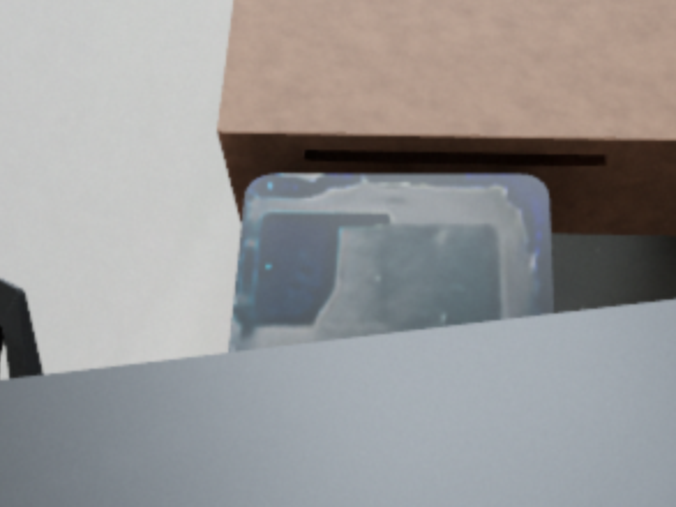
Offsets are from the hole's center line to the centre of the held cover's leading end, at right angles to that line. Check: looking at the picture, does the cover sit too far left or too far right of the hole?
Too far left

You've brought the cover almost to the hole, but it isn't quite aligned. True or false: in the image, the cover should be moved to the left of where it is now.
False

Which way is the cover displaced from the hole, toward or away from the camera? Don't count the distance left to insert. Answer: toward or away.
toward

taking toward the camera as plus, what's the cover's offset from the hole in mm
+5.6 mm

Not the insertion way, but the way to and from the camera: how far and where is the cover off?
5.6 mm too close to the camera
